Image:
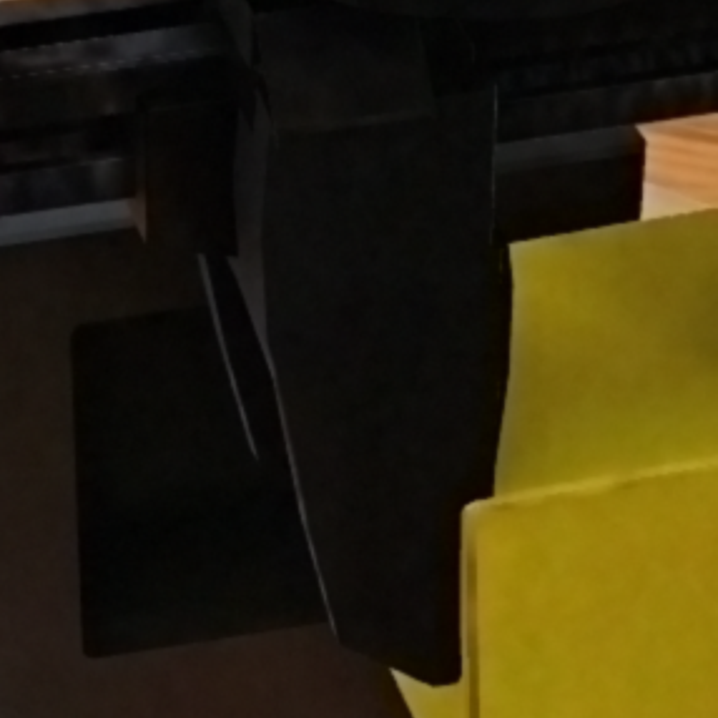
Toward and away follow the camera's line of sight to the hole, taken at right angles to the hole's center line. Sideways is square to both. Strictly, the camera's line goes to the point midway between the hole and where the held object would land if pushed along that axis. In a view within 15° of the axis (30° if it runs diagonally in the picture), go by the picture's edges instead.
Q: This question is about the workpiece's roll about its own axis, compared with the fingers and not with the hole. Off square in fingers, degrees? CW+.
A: -2°
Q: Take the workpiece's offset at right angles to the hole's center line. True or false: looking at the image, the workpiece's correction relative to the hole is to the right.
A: False
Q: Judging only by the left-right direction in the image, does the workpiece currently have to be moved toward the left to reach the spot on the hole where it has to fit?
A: Yes
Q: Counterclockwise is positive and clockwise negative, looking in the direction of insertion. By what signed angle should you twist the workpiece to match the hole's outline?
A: -2°
